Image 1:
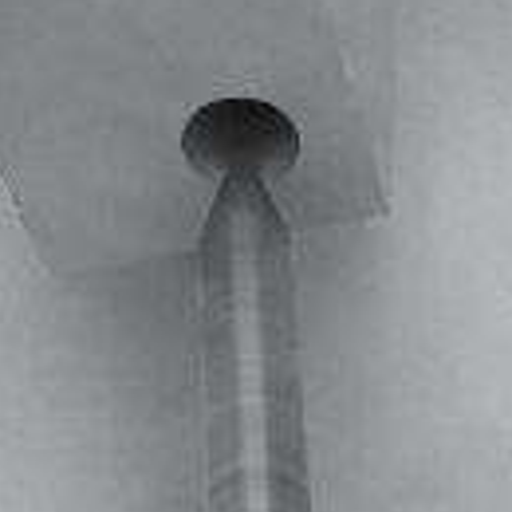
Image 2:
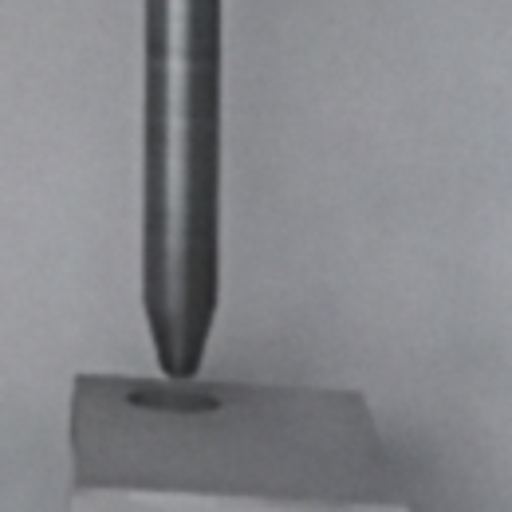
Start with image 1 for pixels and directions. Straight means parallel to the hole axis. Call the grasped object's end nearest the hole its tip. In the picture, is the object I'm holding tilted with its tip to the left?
Yes
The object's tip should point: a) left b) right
b
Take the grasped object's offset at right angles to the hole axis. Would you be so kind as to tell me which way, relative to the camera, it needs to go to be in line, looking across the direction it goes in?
Toward the camera
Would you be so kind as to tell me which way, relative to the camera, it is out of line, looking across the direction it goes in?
Away from the camera
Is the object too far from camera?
Yes
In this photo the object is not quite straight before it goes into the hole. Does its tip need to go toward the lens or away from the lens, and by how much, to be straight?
Away from the lens, 5°
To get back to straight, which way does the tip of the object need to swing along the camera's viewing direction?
Away from the camera
